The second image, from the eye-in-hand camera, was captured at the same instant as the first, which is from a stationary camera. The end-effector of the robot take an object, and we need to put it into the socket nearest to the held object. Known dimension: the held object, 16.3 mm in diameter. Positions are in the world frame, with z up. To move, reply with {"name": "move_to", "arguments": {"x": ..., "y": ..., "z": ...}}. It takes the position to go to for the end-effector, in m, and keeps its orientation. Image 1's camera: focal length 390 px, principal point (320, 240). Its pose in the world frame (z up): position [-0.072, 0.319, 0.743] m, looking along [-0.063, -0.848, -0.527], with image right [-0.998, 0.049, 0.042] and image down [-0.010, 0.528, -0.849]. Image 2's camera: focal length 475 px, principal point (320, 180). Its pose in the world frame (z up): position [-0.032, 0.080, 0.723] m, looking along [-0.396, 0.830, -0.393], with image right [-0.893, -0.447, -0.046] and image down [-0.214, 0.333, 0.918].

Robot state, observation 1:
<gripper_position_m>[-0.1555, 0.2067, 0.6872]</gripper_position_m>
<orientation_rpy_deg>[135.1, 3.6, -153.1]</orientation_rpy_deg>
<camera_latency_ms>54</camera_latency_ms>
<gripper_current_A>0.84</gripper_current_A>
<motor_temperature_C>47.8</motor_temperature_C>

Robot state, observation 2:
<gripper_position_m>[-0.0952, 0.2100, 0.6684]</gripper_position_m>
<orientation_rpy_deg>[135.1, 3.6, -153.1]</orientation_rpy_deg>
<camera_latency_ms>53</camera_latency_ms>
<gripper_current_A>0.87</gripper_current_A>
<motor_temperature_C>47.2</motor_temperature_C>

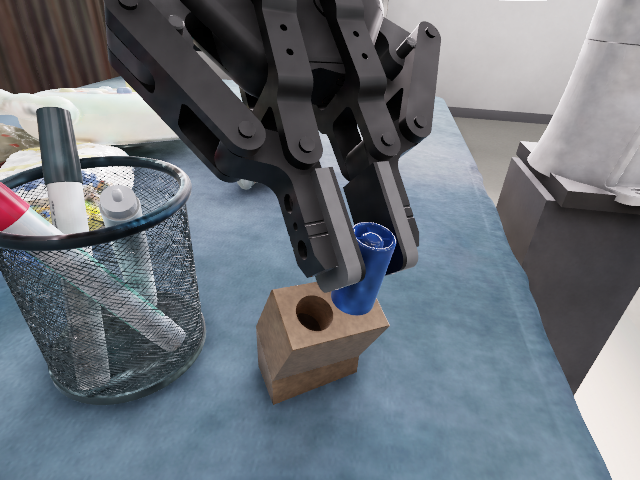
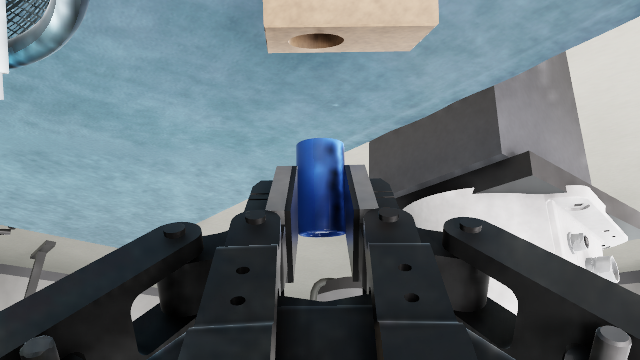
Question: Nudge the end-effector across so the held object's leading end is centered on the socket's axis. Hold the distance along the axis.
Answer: {"name": "move_to", "arguments": {"x": -0.0909, "y": 0.2013, "z": 0.6728}}
